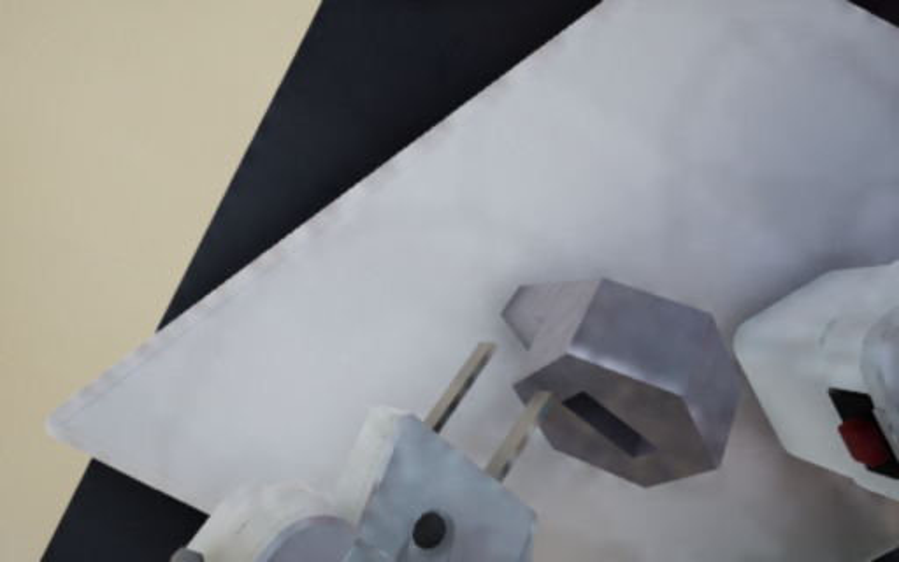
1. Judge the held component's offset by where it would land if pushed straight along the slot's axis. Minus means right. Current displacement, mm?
16.2 mm
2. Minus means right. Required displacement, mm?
-16.2 mm
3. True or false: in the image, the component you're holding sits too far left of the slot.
True
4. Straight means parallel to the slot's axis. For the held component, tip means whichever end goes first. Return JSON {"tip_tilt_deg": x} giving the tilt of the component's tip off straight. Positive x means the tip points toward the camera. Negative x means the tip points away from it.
{"tip_tilt_deg": 16}
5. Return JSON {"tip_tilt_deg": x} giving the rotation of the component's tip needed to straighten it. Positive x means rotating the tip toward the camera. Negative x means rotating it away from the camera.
{"tip_tilt_deg": -16}
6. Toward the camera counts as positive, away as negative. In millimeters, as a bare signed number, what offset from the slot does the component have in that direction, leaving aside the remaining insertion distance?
5.8
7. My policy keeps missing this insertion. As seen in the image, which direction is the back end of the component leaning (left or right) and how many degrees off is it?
Left, 7 degrees
